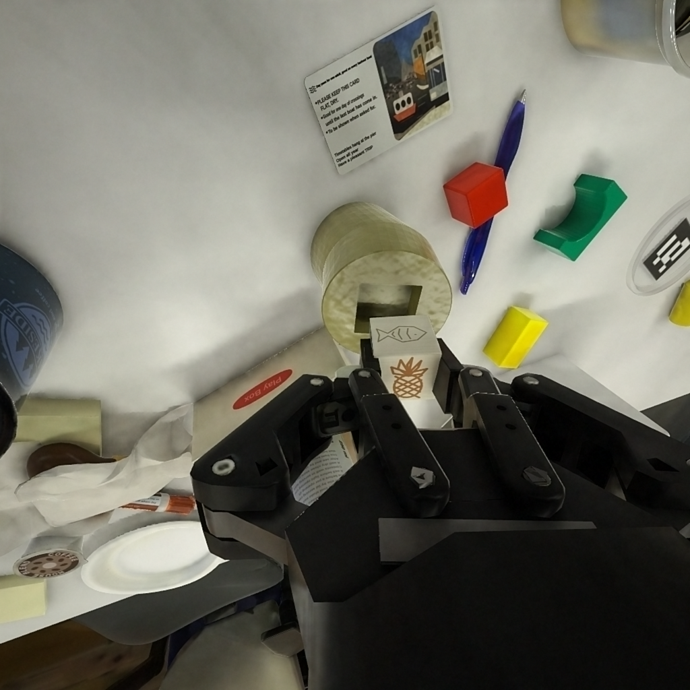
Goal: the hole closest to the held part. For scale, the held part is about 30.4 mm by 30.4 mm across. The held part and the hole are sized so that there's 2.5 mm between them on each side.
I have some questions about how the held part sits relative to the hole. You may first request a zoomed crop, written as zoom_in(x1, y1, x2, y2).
zoom_in(290, 230, 470, 410)
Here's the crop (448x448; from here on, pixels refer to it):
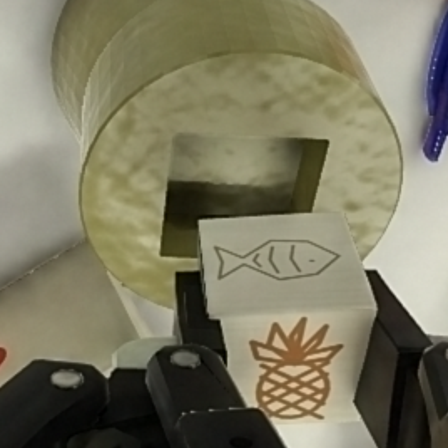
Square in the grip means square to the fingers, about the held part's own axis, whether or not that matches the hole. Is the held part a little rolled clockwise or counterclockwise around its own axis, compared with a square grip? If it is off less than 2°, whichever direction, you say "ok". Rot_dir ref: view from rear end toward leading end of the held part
Counterclockwise
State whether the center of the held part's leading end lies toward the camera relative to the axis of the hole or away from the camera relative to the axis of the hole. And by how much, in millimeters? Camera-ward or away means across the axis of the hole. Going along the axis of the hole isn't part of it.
Away, 3 mm
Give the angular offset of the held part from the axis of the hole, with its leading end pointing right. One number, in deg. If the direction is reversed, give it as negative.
0
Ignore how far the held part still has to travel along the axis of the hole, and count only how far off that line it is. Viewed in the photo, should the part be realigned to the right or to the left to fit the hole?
Left
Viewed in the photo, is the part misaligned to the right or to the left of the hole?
Right
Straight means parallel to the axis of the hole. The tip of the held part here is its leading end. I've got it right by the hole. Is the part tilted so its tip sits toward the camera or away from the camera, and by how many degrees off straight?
Tip away from the camera, 3°
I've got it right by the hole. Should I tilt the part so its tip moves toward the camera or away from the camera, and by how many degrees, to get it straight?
Tip toward the camera, 3°
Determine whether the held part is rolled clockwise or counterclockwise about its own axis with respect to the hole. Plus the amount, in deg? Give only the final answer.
Counterclockwise, 8°
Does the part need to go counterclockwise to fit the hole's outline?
No
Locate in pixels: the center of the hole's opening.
(240, 201)
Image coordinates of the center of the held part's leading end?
(267, 272)
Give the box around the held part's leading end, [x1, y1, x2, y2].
[196, 209, 344, 328]
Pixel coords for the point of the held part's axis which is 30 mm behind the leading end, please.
(288, 369)
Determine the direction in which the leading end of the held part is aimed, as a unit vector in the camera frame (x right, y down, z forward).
[-0.01, -0.62, 0.78]
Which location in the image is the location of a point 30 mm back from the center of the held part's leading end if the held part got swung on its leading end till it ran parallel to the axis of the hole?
(290, 374)
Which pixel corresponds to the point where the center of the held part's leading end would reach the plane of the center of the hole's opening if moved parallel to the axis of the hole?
(253, 210)
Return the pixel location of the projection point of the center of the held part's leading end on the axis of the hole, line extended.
(252, 263)
